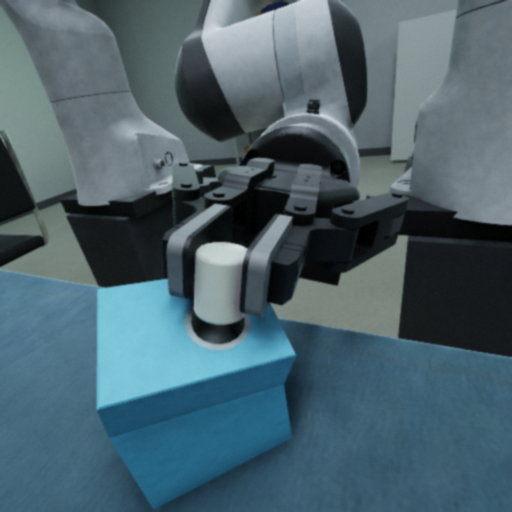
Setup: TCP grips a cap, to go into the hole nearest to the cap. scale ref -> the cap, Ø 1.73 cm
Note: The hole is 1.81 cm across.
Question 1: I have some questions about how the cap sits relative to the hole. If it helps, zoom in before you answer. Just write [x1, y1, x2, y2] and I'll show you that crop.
[130, 220, 300, 390]
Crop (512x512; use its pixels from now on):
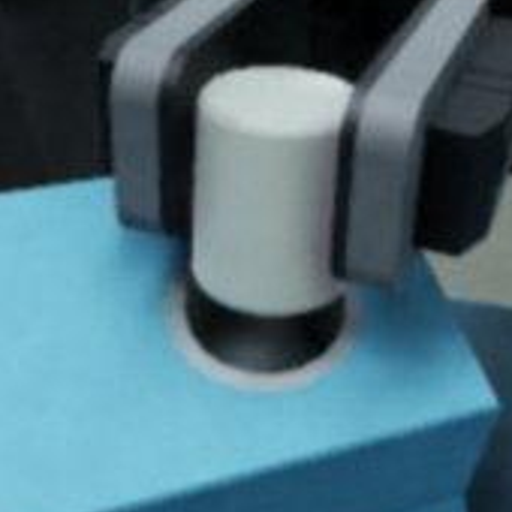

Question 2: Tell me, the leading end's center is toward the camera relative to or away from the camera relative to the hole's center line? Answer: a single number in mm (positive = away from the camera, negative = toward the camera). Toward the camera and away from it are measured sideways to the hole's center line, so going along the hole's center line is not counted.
0

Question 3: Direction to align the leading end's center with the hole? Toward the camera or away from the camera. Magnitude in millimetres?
0 mm

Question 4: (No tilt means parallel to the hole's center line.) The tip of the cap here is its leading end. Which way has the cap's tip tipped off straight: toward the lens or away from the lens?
Toward the lens, by 19°.

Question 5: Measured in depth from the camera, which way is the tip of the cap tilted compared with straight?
Toward the camera

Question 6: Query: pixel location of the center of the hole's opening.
(266, 303)

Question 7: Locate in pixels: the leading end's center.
(272, 273)

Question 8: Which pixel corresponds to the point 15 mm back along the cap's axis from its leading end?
(280, 151)

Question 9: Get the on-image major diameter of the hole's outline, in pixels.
161

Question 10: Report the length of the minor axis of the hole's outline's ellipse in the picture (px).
131

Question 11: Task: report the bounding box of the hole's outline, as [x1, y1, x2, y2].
[184, 242, 345, 374]

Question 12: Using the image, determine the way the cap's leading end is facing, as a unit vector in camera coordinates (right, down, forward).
[-0.10, 0.92, 0.37]

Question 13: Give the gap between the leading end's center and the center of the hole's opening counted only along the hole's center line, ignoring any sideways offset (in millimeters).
5

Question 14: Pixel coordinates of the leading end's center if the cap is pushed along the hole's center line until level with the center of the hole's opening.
(269, 301)
